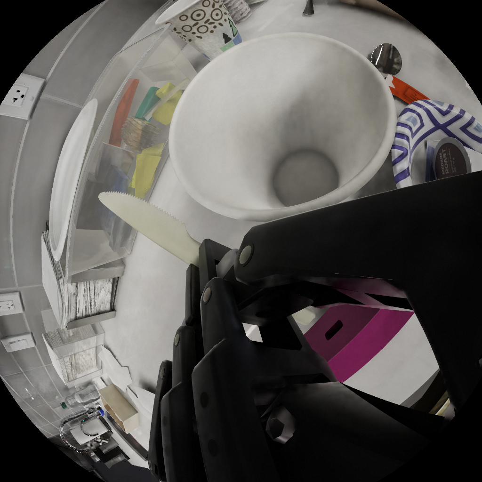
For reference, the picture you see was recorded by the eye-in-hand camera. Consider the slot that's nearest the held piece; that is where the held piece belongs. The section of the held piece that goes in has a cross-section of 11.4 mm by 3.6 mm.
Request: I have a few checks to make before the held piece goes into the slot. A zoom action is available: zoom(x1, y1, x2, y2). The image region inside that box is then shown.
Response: zoom(280, 280, 380, 380)
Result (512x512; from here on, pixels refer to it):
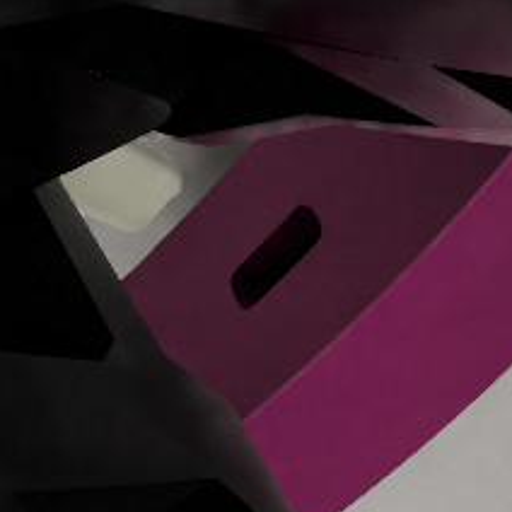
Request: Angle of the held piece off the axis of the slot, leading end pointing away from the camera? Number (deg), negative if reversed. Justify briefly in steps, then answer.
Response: If it were straight, the held piece would be seen about 54° from end-on
It's seen about 55° from end-on
Its rear end leans 55 - 54 = 1° further from the camera, so its leading end points nearer to the camera
So: -1
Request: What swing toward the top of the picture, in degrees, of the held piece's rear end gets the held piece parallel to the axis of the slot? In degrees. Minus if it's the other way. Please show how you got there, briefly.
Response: Leading end at [161, 202]
10 mm back along its center line: [99, 170]
If it were straight, that would be at [99, 171]
The difference has a component of 0.3 px toward the top of the picture
At about 8.83 px/mm, that's 0.3 / 8.83 = 0.0 mm
Its rear end leans asin(0.0 / 10) = 0° that way
So: 0
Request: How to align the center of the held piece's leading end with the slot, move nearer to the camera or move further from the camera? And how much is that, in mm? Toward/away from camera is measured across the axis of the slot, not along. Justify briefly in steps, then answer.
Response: Leading end at [161, 202], slot at [275, 257]
Gap along the axis ≈ 17.2 mm
Pushed straight in, it lands at [255, 248]
Its miss has a component of 21.4 px further from the camera
Scale that way ≈ 5.16 px/mm
Offset = 21.4 / 5.16 = 4.1 mm
So: 4.1 mm nearer
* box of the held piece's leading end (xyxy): [133, 169, 189, 235]
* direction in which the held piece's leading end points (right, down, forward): [0.85, 0.52, 0.09]
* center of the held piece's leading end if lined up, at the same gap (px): [180, 210]
